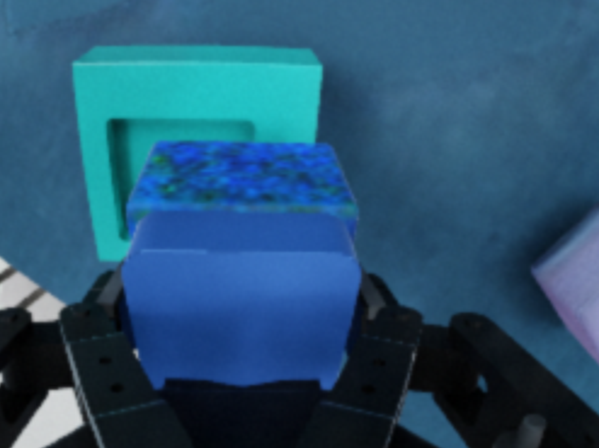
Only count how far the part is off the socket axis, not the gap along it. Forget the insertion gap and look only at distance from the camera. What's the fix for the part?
Move it away from the camera.
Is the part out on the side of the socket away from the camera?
No
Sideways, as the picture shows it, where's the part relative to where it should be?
Too far right
